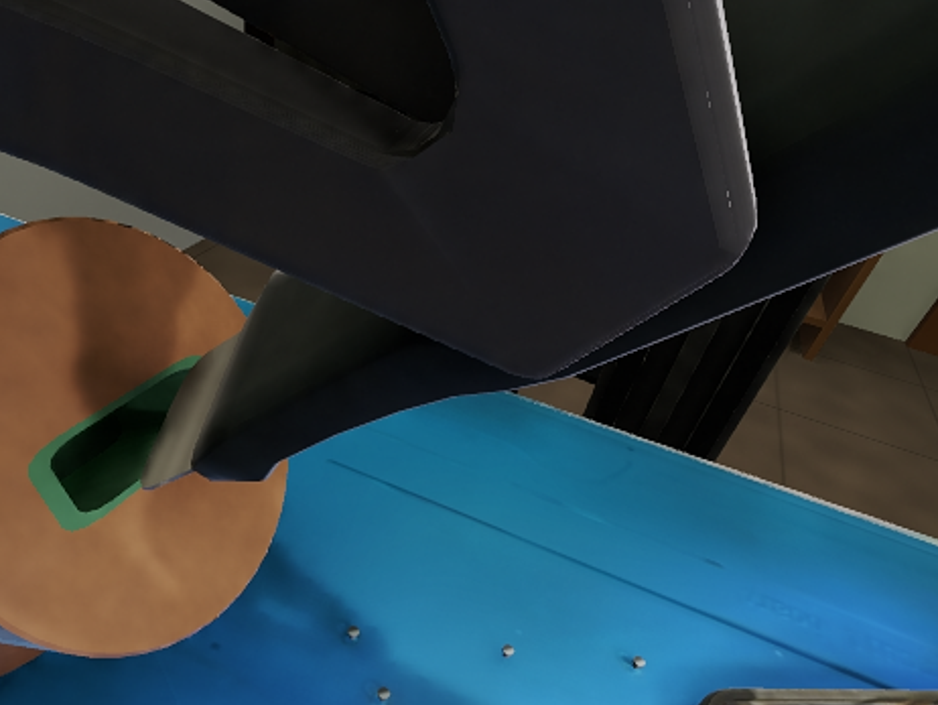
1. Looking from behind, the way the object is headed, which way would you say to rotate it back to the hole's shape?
Clockwise.

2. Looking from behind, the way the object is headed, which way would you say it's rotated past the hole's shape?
Counterclockwise.

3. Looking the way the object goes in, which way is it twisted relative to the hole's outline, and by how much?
Counterclockwise, 26°

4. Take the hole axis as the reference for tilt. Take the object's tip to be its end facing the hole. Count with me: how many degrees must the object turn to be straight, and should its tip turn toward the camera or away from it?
5 degrees, toward the camera.

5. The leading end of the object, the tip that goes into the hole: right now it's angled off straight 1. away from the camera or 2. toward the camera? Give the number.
1

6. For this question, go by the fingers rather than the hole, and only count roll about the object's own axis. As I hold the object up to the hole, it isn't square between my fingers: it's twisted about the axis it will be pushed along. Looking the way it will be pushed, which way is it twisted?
Counterclockwise

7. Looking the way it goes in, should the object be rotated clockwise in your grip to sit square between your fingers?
Yes

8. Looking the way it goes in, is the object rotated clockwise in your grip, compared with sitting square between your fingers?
No

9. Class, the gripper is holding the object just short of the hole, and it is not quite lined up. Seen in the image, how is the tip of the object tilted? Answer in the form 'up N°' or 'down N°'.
down 10°

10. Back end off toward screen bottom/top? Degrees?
Toward screen top, 10°

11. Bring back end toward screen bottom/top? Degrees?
Toward screen bottom, 10°
